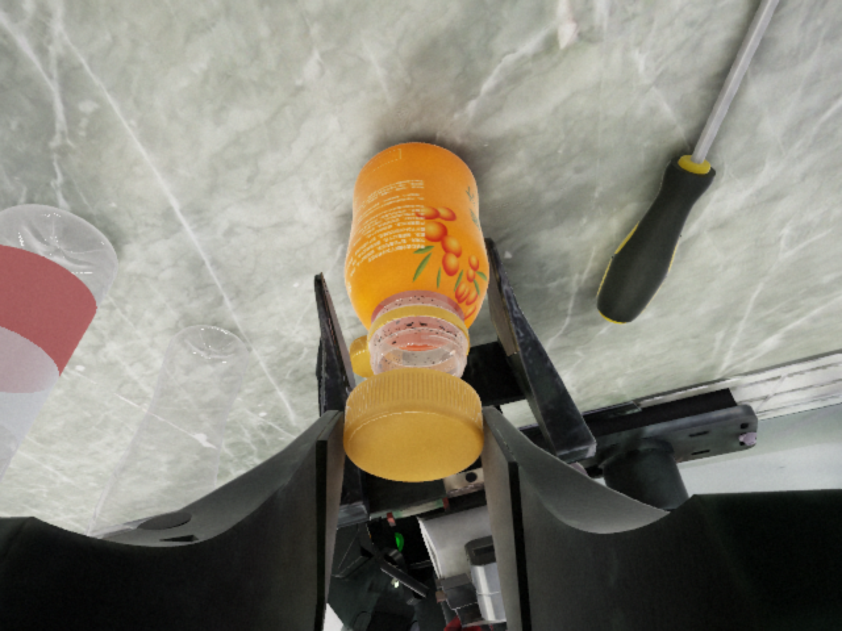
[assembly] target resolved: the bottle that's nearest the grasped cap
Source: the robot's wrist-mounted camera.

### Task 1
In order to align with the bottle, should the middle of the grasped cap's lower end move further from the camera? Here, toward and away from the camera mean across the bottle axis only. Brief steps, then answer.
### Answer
Leading end at [413, 411], bottle at [418, 370]
Gap along the axis ≈ 30.7 mm
Pushed straight on, it lands at [412, 332]
Its miss has a component of 38.4 px nearer to the camera
Scale that way ≈ 1.68 px/mm
Offset = 38.4 / 1.68 = 22.9 mm
Answer: Yes
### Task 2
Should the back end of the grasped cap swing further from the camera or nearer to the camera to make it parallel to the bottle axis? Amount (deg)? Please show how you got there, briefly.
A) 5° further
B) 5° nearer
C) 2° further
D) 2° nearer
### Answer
Leading end at [413, 411]
10 mm back along its center line: [413, 440]
If it were straight, that would be at [414, 442]
The difference has a component of 1.4 px nearer to the camera
At about 1.63 px/mm, that's 1.4 / 1.63 = 0.9 mm
Its back end leans asin(0.9 / 10) = 5° that way, so its leading end points further from the camera
Answer: A
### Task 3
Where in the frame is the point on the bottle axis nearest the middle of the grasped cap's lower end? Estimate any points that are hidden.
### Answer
[420, 446]
